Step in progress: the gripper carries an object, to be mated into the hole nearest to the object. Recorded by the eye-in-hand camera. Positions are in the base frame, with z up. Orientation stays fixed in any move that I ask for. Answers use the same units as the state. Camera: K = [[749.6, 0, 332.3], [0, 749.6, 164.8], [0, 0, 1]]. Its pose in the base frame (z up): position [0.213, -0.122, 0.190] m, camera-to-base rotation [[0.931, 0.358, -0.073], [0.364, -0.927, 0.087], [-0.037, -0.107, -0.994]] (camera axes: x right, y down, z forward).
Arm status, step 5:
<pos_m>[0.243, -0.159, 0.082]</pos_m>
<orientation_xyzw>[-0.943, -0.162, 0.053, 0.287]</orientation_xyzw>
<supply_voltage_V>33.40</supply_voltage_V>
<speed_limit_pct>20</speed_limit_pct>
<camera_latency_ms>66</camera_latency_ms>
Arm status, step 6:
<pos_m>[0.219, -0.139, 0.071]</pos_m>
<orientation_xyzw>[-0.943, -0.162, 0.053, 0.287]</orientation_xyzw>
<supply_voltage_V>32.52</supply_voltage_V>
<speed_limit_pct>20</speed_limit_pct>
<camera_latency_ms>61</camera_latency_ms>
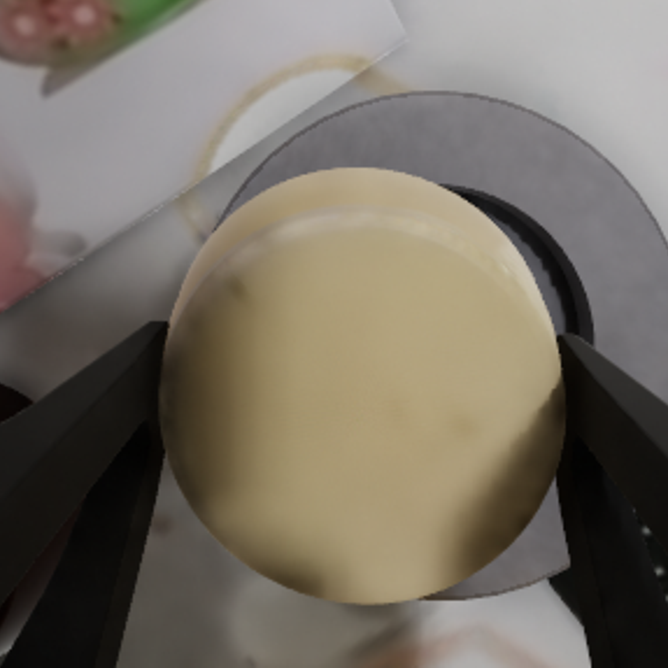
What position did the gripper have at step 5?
[0.243, -0.159, 0.082]
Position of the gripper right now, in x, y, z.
[0.219, -0.139, 0.071]
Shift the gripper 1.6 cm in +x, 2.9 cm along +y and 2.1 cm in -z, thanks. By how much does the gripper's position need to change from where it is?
[0.016, 0.029, -0.021]
